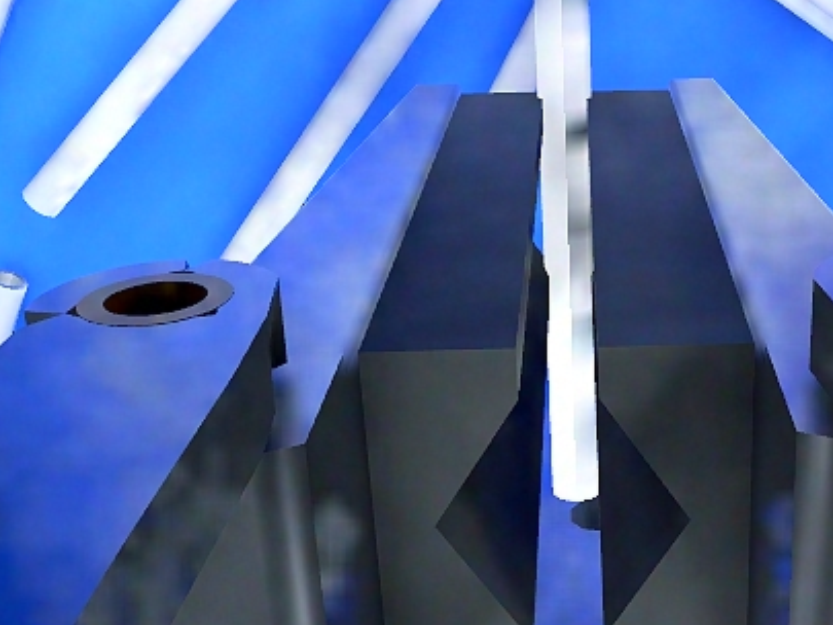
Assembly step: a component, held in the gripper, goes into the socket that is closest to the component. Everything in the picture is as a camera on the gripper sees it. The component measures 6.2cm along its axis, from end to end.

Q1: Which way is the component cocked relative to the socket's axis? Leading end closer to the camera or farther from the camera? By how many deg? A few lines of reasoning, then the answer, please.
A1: If it were straight, the component would be seen about 60° from end-on
It's seen about 62° from end-on
Its back end leans 62 - 60 = 2° farther from the camera, so its leading end points closer to the camera
Final answer: closer, 2°
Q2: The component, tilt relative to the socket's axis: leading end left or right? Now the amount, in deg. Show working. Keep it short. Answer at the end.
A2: Leading end at (577, 489)
30 mm back along its center line: (566, 201)
If it were straight, that would be at (543, 206)
The difference has a component of 23.3 px right
At about 10.86 px/mm, that's 23.3 / 10.86 = 2.1 mm
Its back end leans asin(2.1 / 30) = 4° that way, so its leading end points left
Final answer: left, 4°
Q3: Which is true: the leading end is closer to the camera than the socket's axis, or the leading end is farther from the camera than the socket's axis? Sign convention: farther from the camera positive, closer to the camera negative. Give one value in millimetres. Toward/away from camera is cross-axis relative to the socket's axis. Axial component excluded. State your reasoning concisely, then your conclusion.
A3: Leading end at (577, 489), socket at (604, 512)
Gap along the axis ≈ 3.2 mm
Pushed straight in, it lands at (580, 516)
Its miss has a component of 1.5 px closer to the camera
Scale that way ≈ 5.11 px/mm
Offset = 1.5 / 5.11 = 0.3 mm
Final answer: -0.3
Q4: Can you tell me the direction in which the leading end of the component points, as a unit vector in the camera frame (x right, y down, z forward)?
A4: [0.02, 0.93, 0.37]
